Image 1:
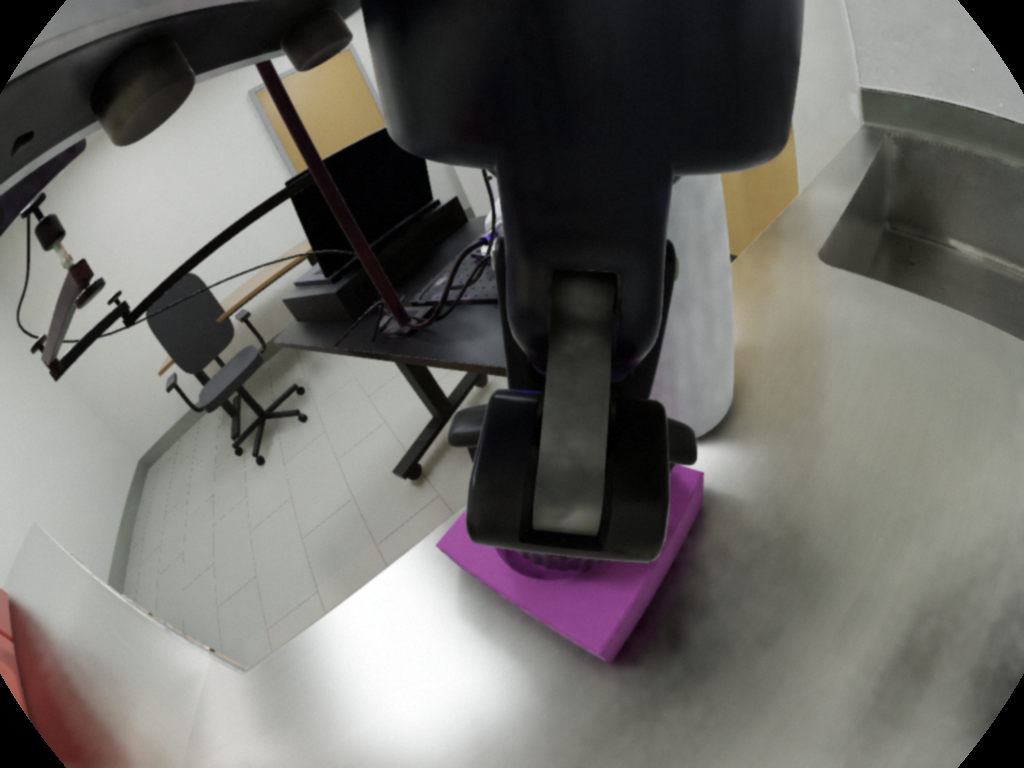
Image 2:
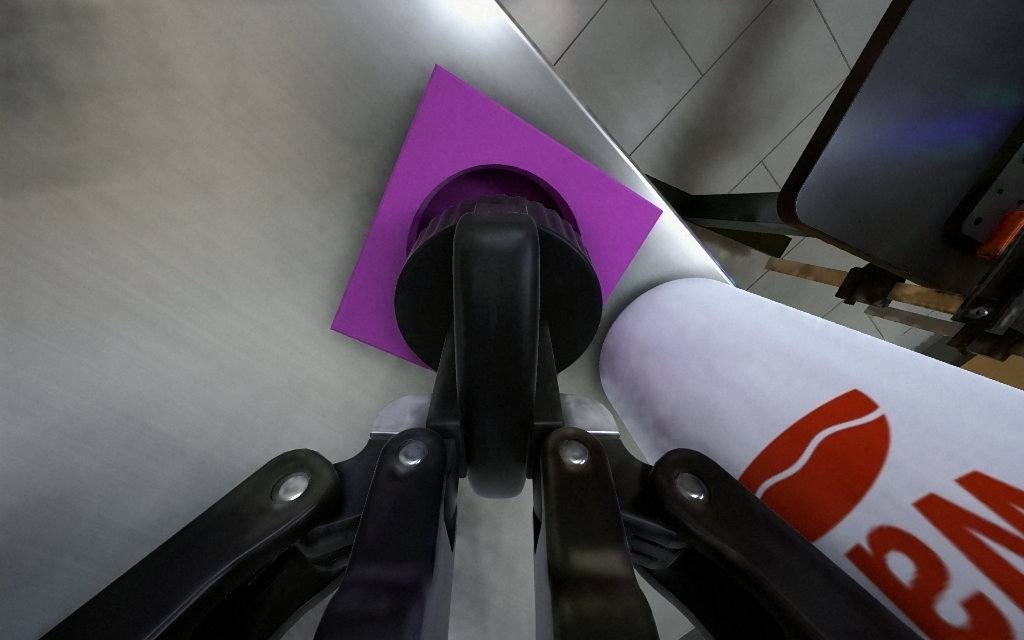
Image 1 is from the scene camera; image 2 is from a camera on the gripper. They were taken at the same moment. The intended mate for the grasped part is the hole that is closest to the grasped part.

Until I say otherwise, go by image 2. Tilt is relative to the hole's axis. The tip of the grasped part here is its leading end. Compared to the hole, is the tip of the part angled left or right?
Right.
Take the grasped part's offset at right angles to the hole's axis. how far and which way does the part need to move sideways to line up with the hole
0.9 mm left
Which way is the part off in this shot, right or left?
It's off to the right.
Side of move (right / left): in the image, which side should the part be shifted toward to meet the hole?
Left
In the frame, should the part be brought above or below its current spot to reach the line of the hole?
Above
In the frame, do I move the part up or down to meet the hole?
up
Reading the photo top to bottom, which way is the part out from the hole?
Toward the bottom
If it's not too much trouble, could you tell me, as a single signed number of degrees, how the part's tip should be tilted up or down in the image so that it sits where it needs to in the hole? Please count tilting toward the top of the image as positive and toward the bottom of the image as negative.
-16°
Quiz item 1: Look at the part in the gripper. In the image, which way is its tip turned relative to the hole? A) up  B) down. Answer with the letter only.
A
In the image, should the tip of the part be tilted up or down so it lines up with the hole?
down
